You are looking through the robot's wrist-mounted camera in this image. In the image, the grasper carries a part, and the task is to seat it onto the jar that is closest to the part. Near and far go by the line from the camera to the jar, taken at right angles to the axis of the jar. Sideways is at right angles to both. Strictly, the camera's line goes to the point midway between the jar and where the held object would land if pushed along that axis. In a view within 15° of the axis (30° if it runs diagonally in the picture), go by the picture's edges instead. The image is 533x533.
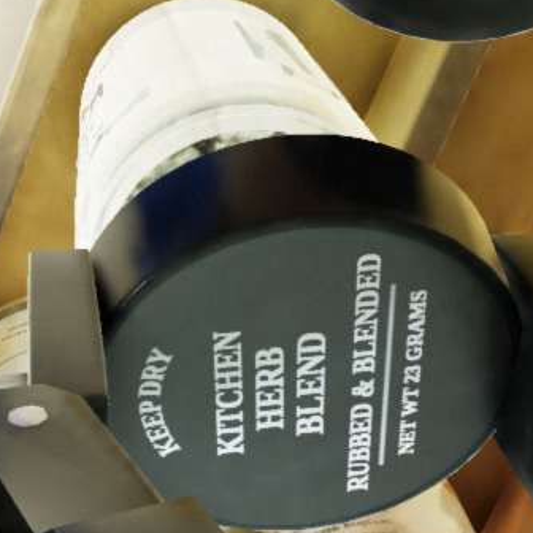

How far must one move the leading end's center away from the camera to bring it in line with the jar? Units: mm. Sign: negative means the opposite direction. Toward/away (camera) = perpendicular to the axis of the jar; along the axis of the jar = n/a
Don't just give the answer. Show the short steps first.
Leading end at (281, 305), jar at (251, 276)
Gap along the axis ≈ 21.6 mm
Pushed straight on, it lands at (261, 249)
Its miss has a component of 23.5 px toward the camera
Scale that way ≈ 7.14 px/mm
Offset = 23.5 / 7.14 = 3.3 mm
Answer: 3.3
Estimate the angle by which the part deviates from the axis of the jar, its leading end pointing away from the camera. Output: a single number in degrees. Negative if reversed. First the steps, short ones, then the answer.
If it were straight, the part would be seen about 21° from end-on
It's seen about 42° from end-on
Its rear end leans 42 - 21 = 21° away from the camera, so its leading end points toward the camera
Answer: -21
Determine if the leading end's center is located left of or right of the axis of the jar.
Right
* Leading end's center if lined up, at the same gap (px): (270, 336)
